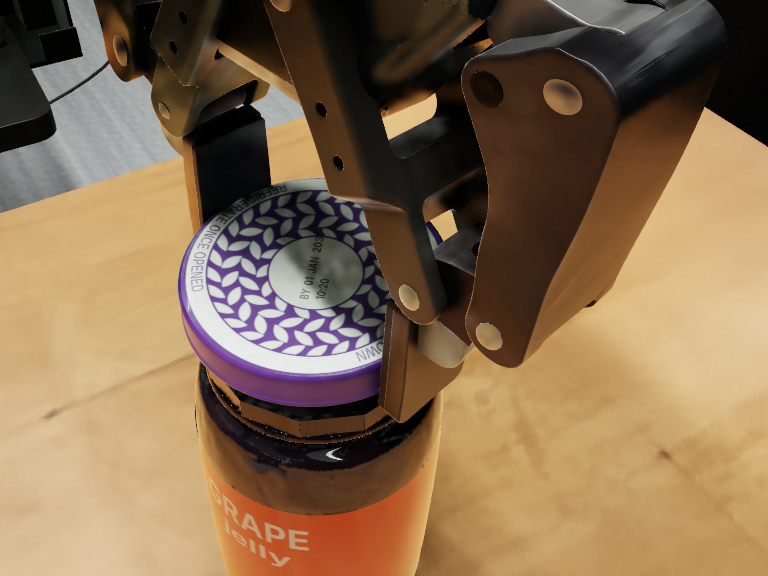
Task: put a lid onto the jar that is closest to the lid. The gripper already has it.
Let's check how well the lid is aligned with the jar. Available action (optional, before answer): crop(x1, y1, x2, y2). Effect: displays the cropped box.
crop(130, 170, 500, 540)
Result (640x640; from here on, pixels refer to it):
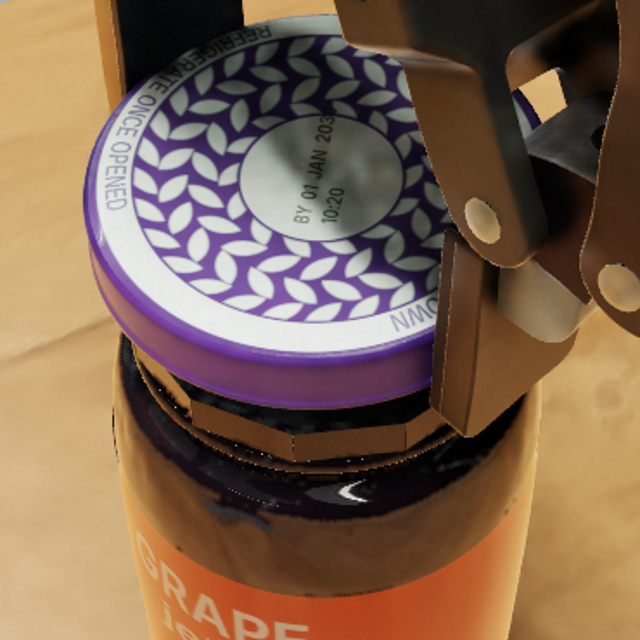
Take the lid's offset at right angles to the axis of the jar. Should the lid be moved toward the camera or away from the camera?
away from the camera
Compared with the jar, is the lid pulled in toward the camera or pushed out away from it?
Pulled in
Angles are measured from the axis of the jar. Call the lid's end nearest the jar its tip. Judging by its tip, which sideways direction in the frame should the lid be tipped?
Left
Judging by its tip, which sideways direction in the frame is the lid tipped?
Right
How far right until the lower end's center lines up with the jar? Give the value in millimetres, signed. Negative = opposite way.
0.3
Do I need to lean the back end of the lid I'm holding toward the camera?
No.
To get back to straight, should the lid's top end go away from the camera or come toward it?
Away
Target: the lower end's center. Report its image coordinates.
x=324, y=214
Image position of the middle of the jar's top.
x=328, y=269
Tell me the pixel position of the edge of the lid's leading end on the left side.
x=90, y=225
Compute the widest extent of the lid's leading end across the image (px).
467
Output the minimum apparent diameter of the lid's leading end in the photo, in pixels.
354
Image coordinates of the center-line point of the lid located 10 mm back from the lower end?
x=321, y=167
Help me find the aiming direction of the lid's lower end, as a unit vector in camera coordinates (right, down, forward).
[-0.01, 0.66, 0.75]
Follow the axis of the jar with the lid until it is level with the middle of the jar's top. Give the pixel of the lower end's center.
x=326, y=274
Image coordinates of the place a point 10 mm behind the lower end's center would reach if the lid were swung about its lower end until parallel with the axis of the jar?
x=324, y=165
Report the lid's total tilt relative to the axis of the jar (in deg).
4
